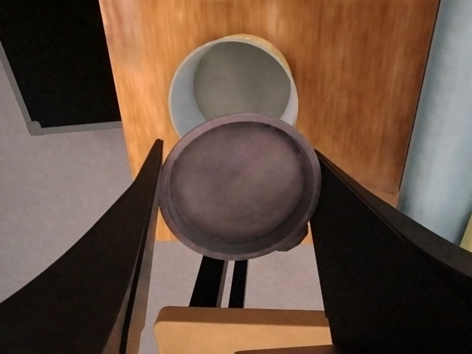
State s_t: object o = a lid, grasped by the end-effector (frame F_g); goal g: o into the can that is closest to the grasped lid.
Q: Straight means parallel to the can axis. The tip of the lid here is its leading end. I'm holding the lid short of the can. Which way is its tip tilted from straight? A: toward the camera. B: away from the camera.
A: B
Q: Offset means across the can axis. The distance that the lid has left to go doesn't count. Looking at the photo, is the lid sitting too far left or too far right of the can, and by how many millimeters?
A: Too far right, 12.1 mm
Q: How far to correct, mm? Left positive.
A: 12.1 mm
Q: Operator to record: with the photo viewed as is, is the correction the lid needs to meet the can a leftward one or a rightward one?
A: Leftward
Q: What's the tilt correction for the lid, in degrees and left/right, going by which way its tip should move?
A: 12.6° right
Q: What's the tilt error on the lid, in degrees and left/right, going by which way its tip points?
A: 12.6° left
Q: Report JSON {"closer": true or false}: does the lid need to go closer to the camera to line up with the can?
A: {"closer": true}
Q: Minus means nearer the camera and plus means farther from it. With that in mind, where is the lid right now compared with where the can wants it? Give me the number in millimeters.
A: +22.0 mm
